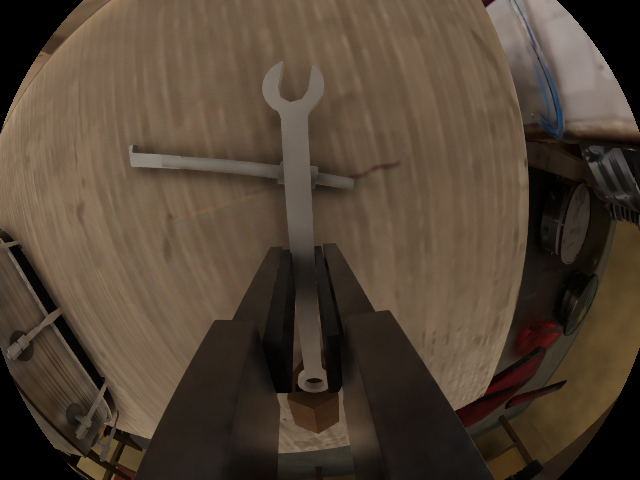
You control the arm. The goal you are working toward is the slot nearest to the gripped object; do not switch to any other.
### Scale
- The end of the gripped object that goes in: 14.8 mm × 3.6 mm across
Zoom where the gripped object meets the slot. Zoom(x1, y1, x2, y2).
zoom(240, 280, 380, 420)
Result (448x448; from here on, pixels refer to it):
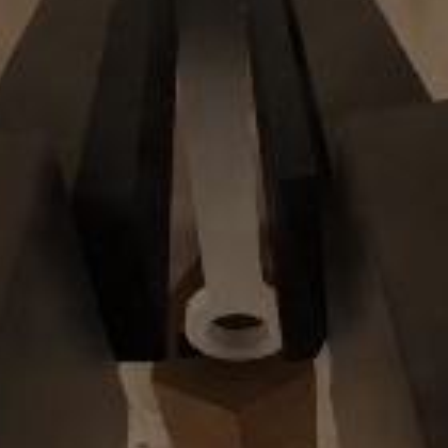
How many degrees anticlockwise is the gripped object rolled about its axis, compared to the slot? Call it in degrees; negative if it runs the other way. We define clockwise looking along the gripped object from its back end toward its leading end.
-3.6
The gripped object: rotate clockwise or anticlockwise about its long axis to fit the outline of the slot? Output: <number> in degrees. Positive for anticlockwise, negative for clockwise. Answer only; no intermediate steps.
3.6
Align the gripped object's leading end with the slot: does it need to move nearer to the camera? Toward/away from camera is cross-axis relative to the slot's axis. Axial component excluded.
no
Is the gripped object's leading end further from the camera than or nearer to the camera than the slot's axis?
nearer
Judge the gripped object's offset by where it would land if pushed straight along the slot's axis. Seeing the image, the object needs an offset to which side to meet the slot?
The left
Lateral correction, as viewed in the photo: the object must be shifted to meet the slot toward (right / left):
Left
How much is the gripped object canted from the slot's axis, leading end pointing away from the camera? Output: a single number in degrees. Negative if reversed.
1.0
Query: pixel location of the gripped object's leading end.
[241, 350]
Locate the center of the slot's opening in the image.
[230, 341]
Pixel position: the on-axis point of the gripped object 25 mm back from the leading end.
[229, 242]
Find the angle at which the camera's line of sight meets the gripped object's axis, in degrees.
34.7 deg
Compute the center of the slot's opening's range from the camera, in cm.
12.1 cm
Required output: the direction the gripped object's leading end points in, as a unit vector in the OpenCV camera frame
[0.05, 0.95, 0.32]
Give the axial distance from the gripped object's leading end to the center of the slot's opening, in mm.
2.1 mm
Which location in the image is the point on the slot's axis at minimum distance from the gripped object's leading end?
[229, 333]
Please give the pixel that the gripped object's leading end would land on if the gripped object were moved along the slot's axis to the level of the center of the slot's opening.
[242, 358]
